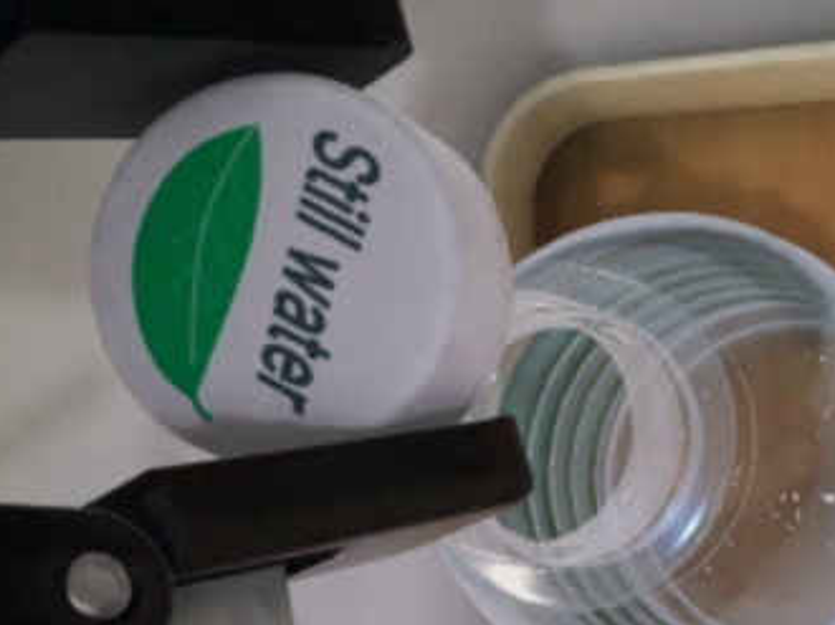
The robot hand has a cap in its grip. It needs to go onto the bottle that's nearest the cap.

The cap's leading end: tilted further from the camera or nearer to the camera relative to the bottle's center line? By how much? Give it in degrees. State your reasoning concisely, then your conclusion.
Leading end at (332, 293)
10 mm back along its center line: (292, 277)
If it were straight, that would be at (287, 277)
The difference has a component of 5.1 px nearer to the camera
At about 11.33 px/mm, that's 5.1 / 11.33 = 0.5 mm
Its tail end leans asin(0.5 / 10) = 3° that way, so its leading end points further from the camera
Answer: further, 3°

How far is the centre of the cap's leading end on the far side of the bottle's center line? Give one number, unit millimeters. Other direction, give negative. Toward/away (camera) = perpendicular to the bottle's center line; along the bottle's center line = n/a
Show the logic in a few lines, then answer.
Leading end at (332, 293), bottle at (515, 427)
Gap along the axis ≈ 9.3 mm
Pushed straight on, it lands at (371, 305)
Its miss has a component of 170.9 px further from the camera
Scale that way ≈ 10.37 px/mm
Offset = 170.9 / 10.37 = 16.5 mm
Answer: 16.5

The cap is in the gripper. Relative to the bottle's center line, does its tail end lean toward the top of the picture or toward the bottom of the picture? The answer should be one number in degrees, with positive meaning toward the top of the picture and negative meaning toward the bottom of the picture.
1

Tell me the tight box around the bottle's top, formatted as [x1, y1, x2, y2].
[382, 286, 652, 567]

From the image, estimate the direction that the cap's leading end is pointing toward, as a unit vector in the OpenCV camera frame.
[0.15, -0.03, 0.99]

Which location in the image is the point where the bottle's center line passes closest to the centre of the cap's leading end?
(484, 420)
